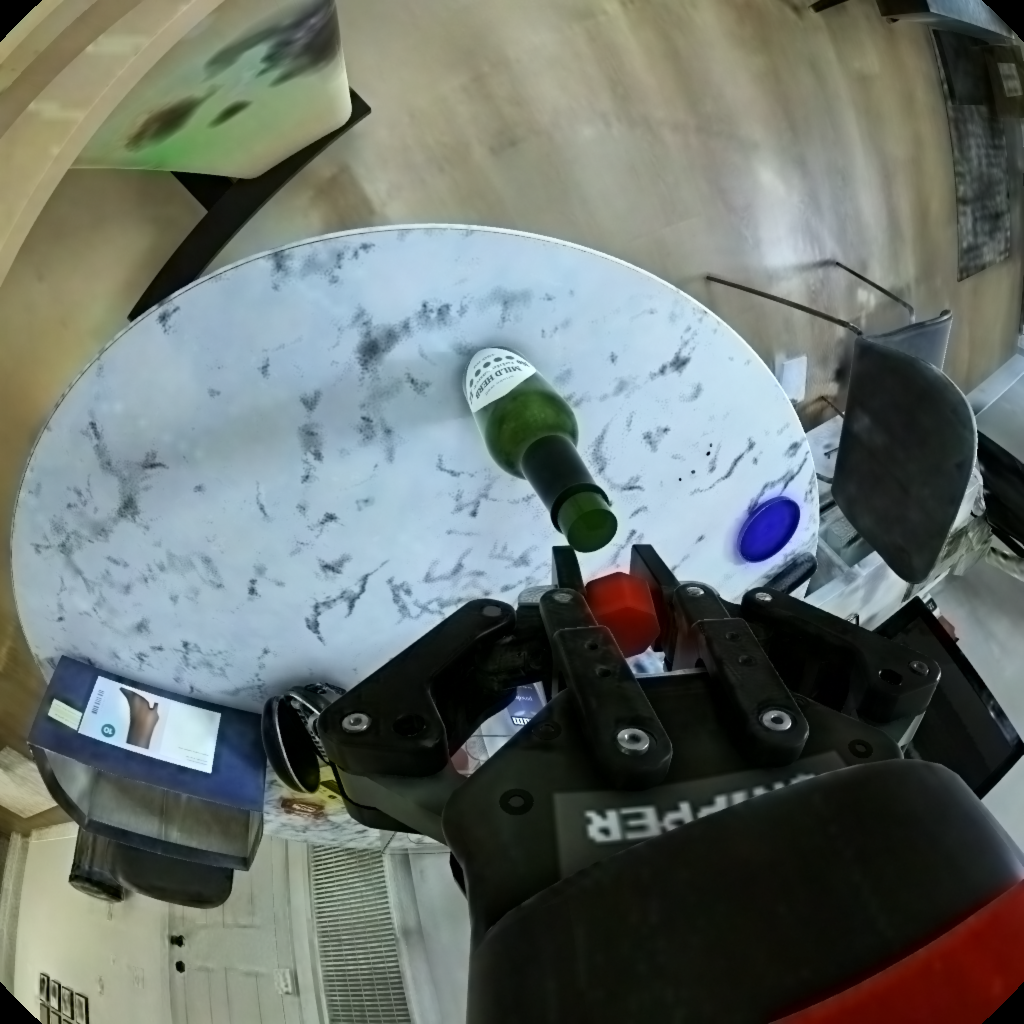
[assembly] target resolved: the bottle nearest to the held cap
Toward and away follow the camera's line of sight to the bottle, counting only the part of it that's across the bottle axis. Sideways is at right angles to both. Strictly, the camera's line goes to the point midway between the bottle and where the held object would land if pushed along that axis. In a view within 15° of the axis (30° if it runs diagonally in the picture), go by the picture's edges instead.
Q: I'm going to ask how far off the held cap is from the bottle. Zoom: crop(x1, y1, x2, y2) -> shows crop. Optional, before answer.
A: crop(490, 490, 680, 680)
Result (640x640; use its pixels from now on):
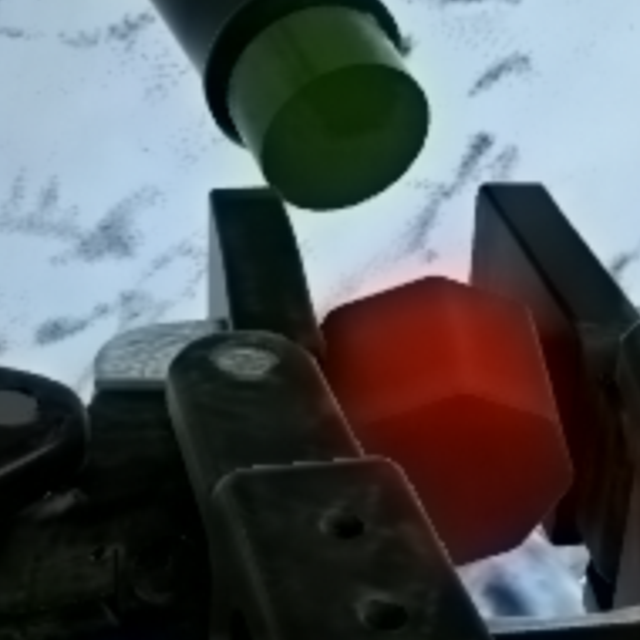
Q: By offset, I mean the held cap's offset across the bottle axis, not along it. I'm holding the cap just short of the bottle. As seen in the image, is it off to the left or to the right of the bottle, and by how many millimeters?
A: To the left, 5.9 mm
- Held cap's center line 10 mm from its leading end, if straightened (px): (459, 455)
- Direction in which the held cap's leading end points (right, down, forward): [0.00, -0.53, 0.85]
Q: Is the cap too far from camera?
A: No
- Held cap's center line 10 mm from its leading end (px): (435, 455)
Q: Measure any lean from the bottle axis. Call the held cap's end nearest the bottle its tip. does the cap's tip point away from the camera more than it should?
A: yes
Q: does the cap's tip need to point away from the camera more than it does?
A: no
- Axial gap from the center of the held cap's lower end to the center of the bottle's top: 37.1 mm
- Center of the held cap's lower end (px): (417, 377)
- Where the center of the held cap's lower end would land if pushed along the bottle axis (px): (284, 140)
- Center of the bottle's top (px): (346, 139)
